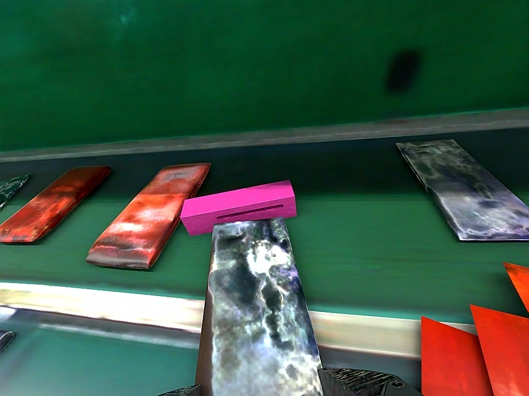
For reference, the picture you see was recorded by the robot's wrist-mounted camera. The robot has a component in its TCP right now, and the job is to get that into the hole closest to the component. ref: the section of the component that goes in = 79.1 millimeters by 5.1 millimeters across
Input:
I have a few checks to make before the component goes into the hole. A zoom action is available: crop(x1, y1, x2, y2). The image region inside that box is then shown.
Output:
crop(80, 76, 400, 396)
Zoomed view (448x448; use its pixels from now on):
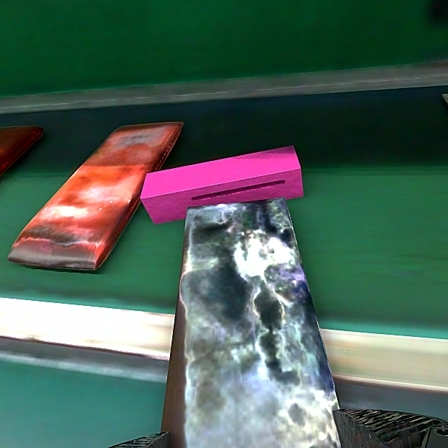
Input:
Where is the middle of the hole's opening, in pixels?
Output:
(237, 190)
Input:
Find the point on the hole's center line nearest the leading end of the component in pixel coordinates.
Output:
(238, 200)
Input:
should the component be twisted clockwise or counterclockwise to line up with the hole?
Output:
counterclockwise
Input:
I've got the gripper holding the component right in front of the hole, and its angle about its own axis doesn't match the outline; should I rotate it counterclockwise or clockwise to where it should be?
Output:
Rotate it 6.9° counterclockwise.
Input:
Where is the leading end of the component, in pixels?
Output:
(236, 202)
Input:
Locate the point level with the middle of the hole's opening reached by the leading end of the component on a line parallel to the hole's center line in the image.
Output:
(235, 192)
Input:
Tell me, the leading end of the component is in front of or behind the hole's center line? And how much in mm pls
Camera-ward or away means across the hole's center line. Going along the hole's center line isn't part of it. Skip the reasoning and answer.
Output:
1.9 mm behind
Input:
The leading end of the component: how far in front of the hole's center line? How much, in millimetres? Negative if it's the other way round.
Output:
-1.9
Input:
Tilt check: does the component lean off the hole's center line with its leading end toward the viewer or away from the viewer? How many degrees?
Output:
3.0° away
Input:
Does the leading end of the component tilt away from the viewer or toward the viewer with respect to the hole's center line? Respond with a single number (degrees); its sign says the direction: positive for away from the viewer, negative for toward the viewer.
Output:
3.0
